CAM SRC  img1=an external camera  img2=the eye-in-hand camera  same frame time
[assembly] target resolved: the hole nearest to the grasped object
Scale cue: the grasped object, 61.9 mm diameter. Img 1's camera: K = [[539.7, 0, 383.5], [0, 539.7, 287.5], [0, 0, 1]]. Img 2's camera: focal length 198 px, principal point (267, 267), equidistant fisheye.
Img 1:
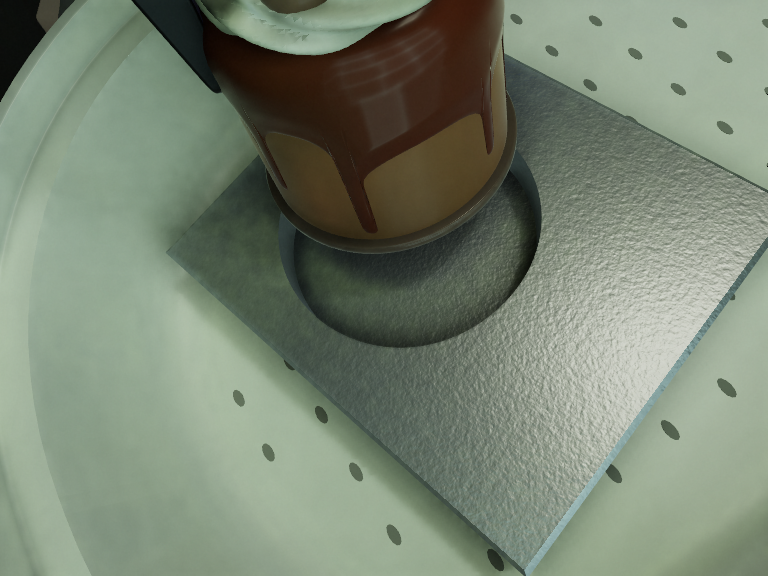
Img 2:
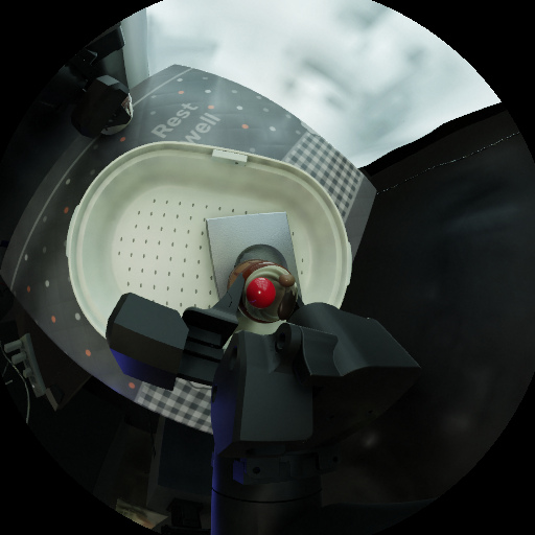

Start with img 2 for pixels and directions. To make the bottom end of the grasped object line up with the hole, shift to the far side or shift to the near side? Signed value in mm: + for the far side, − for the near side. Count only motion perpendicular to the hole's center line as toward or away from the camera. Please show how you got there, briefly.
Img 2: leading end at (255, 287), hole at (262, 272)
Img 1: leading end at (386, 144), hole at (403, 217)
Let g be the gap along the axis, d the offset away from img 2's camera, and s the offset downward in img 2
s ≈ 16.3 mm
In img 2 it looks -9.4 mm out along the axis: 0.31 g + 0.94 d - 0.11 s = -9.4
In img 1 it looks 18.3 mm out along the axis: 0.47 g - 0.39 d + 0.79 s = 18.3
Solving: g = 3.8 mm, d = -9.3 mm
Final answer: +9.3
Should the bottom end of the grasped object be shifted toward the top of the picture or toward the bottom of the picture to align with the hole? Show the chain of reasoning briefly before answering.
Leading end at (255, 287), hole at (262, 272)
Gap along the axis ≈ 3.7 mm
Pushed straight in, it lands at (254, 287)
Its miss has a component of 14.8 px toward the bottom of the picture
Scale that way ≈ 0.91 px/mm
Offset = 14.8 / 0.91 = 16.3 mm
Final answer: Up
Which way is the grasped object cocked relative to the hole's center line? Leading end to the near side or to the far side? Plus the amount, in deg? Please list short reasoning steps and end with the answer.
If it were straight, the grasped object would be seen about 16° from end-on
It's seen about 15° from end-on
Its tail end leans 16 - 15 = 1° to the near side, so its leading end points to the far side
Final answer: Far side, 1°
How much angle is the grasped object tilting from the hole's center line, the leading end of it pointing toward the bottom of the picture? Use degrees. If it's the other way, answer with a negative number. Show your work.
Leading end at (255, 287)
50 mm back along its center line: (270, 294)
If it were straight, that would be at (272, 289)
The difference has a component of 5.2 px toward the bottom of the picture
At about 1.2 px/mm, that's 5.2 / 1.2 = 4.3 mm
Its tail end leans asin(4.3 / 50) = 5° that way, so its leading end points toward the top of the picture
Final answer: -5
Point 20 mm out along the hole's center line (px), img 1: (391, 173)
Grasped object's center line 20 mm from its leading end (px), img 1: (369, 83)
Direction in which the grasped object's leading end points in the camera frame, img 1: [0.19, 0.41, 0.89]
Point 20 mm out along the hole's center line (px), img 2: (268, 271)
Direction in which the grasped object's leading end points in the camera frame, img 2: [-0.30, -0.02, 0.95]
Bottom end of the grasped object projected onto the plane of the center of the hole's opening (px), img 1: (389, 152)
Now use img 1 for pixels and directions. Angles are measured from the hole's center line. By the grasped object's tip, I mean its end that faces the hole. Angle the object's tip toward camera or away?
away
